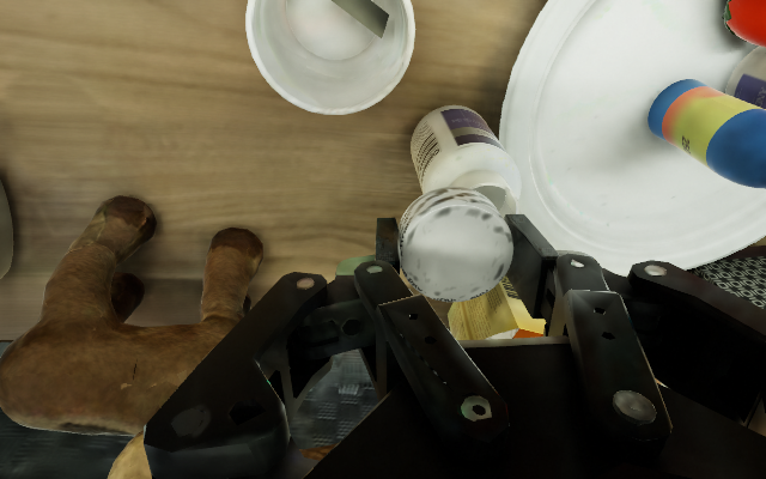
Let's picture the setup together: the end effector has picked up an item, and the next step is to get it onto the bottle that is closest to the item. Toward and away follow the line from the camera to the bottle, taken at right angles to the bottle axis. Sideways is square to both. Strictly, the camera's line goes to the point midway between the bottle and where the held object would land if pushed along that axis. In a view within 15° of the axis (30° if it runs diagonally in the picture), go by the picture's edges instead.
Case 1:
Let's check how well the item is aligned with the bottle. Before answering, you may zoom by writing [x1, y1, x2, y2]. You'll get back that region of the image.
[310, 80, 580, 350]
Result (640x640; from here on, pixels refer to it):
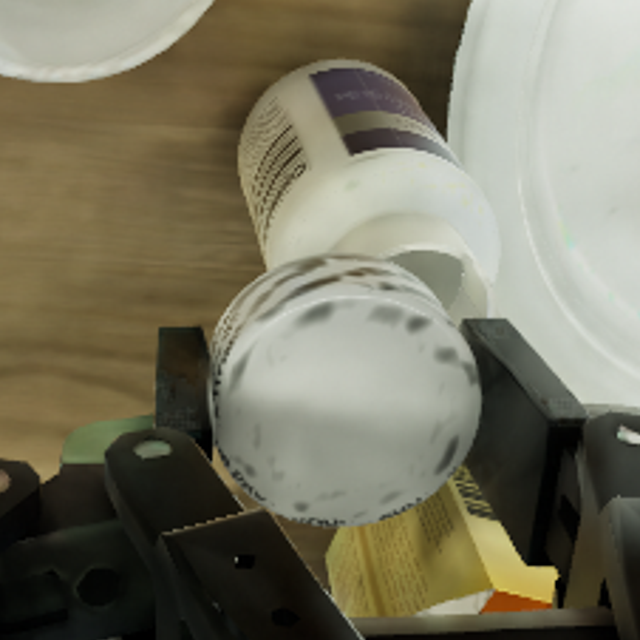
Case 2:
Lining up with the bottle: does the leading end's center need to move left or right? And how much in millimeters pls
Right, 15.5 mm
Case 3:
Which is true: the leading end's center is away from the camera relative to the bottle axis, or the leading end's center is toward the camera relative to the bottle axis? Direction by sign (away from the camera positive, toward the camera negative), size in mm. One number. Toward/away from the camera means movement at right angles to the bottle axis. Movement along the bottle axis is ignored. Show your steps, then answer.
Leading end at [329, 365], bottle at [411, 320]
Gap along the axis ≈ 27.2 mm
Pushed straight on, it lands at [301, 281]
Its miss has a component of 77.8 px toward the camera
Scale that way ≈ 4.69 px/mm
Offset = 77.8 / 4.69 = 16.6 mm
Answer: -16.6
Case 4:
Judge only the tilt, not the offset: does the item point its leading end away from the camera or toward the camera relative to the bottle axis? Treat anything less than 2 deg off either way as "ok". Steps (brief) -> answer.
If it were straight, the item would be seen about 35° from end-on
It's seen about 26° from end-on
Its rear end leans 35 - 26 = 9° toward the camera, so its leading end points away from the camera
Answer: Away
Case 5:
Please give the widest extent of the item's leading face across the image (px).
247 px
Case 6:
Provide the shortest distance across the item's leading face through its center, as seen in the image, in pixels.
219 px
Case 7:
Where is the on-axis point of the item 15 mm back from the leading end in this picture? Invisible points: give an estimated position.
[345, 408]
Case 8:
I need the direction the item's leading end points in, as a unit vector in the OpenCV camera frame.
[-0.02, -0.43, 0.90]
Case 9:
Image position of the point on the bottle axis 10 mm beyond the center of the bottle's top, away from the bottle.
[425, 349]
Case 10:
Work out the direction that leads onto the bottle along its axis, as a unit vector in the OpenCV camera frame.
[-0.06, -0.55, 0.83]
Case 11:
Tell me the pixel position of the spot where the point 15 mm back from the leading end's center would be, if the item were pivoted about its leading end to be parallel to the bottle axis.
[348, 421]
